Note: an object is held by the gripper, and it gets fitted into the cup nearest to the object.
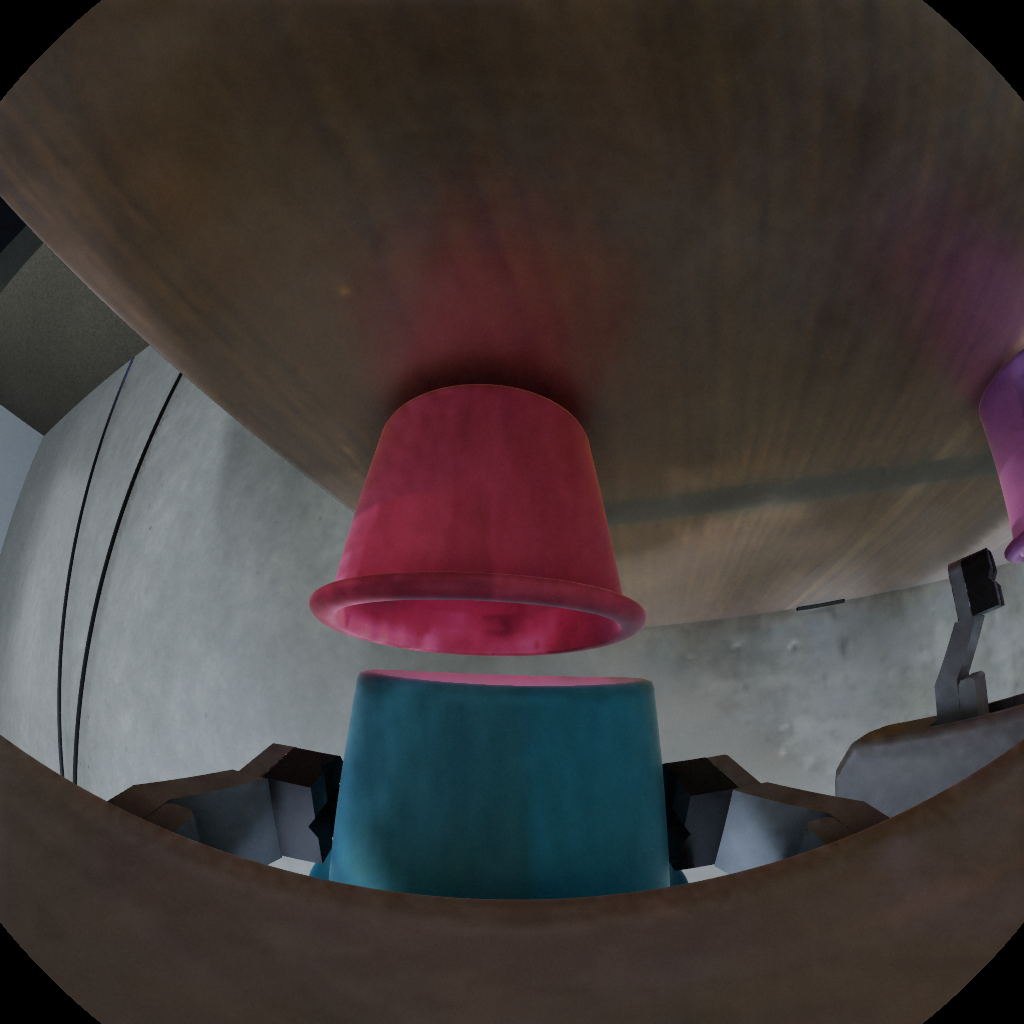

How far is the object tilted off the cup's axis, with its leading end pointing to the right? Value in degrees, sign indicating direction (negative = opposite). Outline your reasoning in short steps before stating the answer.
Leading end at (505, 678)
30 mm back along its center line: (501, 822)
If it were straight, that would be at (503, 827)
The difference has a component of 1.5 px to the left
At about 5.21 px/mm, that's 1.5 / 5.21 = 0.3 mm
Its rear end leans asin(0.3 / 30) = 1° that way, so its leading end points to the right
=> 1

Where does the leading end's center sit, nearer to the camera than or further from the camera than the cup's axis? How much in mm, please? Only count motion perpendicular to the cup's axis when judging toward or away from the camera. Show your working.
Leading end at (505, 678), cup at (476, 636)
Gap along the axis ≈ 9.4 mm
Pushed straight in, it lands at (506, 631)
Its miss has a component of 5.3 px nearer to the camera
Scale that way ≈ 0.85 px/mm
Offset = 5.3 / 0.85 = 6.2 mm
=> 6.2 mm nearer

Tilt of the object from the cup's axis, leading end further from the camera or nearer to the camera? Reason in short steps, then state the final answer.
If it were straight, the object would be seen about 85° from end-on
It's seen about 92° from end-on
Its rear end leans 92 - 85 = 7° further from the camera, so its leading end points nearer to the camera
=> Nearer

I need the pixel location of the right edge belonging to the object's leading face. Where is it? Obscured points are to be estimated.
(645, 677)

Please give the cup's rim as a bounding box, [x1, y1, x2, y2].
[333, 601, 616, 654]

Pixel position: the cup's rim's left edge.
(340, 627)

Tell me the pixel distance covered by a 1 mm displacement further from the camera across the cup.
0.8

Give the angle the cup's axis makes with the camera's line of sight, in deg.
80

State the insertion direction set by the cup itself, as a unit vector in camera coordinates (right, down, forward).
[0.01, -0.90, 0.43]

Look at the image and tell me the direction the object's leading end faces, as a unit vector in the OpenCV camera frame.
[0.03, -0.94, 0.33]

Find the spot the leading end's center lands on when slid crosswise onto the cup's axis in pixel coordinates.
(474, 679)
